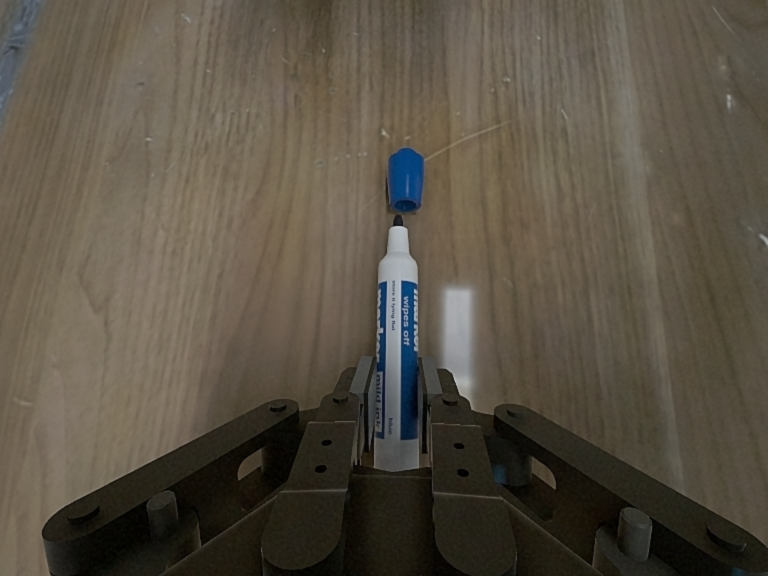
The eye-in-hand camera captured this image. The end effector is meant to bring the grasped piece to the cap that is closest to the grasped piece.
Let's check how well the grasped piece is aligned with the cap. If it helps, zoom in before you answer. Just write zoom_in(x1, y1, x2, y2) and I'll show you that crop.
zoom_in(340, 190, 440, 290)
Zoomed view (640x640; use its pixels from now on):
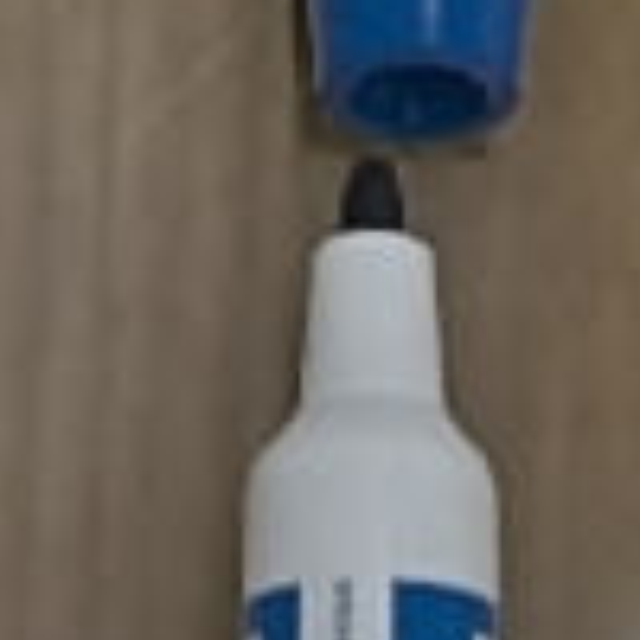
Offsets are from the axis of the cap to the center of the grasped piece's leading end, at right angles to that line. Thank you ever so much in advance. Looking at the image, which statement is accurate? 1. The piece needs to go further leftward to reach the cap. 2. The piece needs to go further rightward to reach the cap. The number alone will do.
2
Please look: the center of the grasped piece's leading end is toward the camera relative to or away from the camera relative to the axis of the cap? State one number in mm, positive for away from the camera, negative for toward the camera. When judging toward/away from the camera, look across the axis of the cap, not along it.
2.6
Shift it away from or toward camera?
Toward
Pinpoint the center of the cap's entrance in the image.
[418, 100]
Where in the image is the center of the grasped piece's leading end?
[366, 151]
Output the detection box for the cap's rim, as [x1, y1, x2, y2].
[348, 67, 490, 132]
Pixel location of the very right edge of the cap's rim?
[490, 101]
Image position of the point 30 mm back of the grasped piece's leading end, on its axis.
[362, 531]
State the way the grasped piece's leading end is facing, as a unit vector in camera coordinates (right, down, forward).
[0.02, -0.97, 0.25]
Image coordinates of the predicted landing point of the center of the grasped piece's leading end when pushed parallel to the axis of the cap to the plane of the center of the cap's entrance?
[367, 115]
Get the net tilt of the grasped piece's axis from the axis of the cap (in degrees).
1.5°
